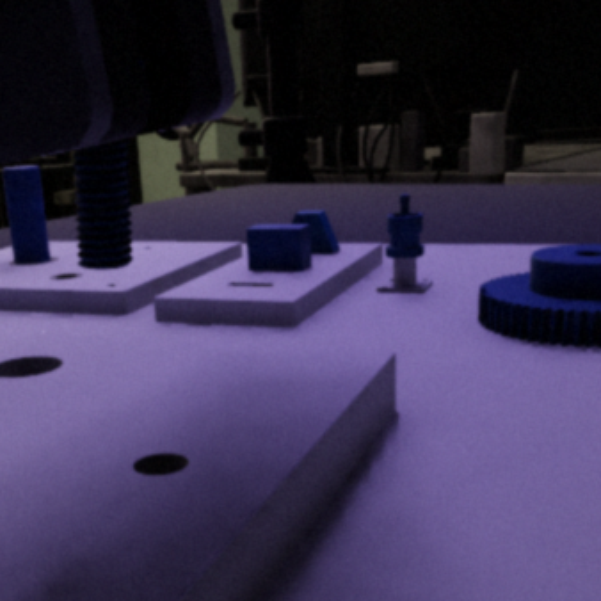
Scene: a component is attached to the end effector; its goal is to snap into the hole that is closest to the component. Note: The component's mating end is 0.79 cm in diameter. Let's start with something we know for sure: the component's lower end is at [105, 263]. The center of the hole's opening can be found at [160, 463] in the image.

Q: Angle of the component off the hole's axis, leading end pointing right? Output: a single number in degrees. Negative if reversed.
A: -3.6
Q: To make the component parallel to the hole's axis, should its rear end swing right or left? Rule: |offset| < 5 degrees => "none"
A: none
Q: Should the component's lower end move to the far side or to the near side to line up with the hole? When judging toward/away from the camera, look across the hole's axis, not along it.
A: Far side
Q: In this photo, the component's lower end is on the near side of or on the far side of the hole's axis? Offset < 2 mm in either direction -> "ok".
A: Near side
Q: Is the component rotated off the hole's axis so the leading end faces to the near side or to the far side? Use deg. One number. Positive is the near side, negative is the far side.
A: -3.9
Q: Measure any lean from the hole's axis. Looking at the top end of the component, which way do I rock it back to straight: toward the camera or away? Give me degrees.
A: Away from the camera, 3.9°
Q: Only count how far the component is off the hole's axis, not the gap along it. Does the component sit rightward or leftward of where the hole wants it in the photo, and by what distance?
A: Leftward, 5.6 mm
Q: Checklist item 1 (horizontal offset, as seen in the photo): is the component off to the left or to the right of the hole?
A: Left
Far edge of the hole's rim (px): [159, 453]
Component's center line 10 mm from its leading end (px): [102, 194]
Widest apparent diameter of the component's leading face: 55 px
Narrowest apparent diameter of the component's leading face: 12 px
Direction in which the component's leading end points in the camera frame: [-0.01, 0.93, 0.37]
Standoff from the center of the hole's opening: 34.1 mm
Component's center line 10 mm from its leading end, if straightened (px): [98, 193]
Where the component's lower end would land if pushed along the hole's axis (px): [127, 478]
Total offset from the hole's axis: 7.3 mm
